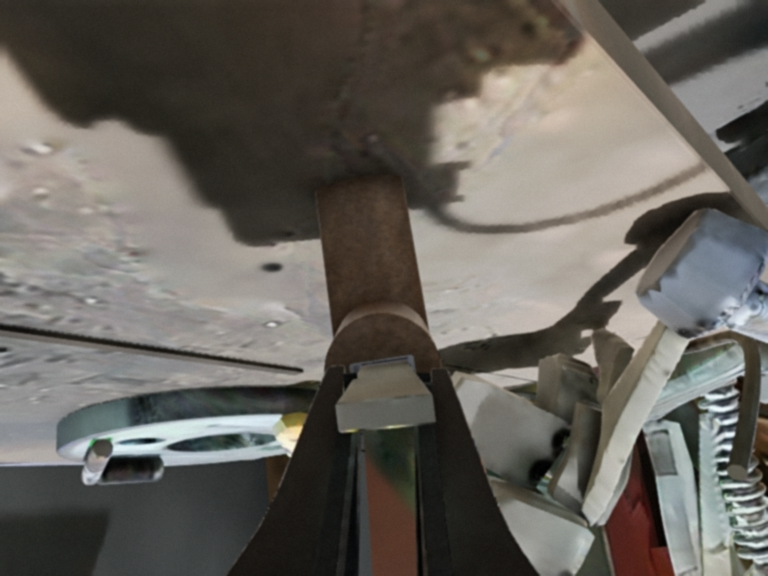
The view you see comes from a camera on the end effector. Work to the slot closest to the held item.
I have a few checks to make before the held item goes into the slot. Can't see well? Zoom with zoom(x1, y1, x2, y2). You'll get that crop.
zoom(310, 340, 430, 460)
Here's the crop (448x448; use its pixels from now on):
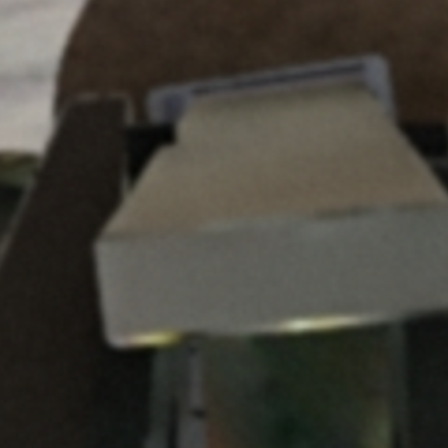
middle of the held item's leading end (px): (280, 125)
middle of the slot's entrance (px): (272, 120)
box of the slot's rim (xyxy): [161, 62, 383, 177]
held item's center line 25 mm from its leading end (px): (279, 180)
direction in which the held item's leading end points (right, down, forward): [0.00, 0.03, 1.00]
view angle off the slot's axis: 11°
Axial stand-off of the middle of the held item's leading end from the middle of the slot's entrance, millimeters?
Hard to tell when looking along the axis: probably 0 to 9 mm. A look from the side would help.
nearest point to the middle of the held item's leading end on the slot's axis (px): (272, 131)
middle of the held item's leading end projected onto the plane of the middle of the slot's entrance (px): (280, 114)
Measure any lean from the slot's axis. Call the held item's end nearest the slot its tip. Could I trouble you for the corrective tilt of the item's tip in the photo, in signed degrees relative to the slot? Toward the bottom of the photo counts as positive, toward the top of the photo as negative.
-6°
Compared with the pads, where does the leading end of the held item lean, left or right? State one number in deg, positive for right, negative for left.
-1
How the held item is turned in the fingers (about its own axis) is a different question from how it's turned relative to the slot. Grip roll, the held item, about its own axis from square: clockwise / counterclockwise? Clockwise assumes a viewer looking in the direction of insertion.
counterclockwise
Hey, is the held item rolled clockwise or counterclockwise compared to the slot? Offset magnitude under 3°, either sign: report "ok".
ok
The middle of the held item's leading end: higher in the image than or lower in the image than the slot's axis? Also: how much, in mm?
0 mm
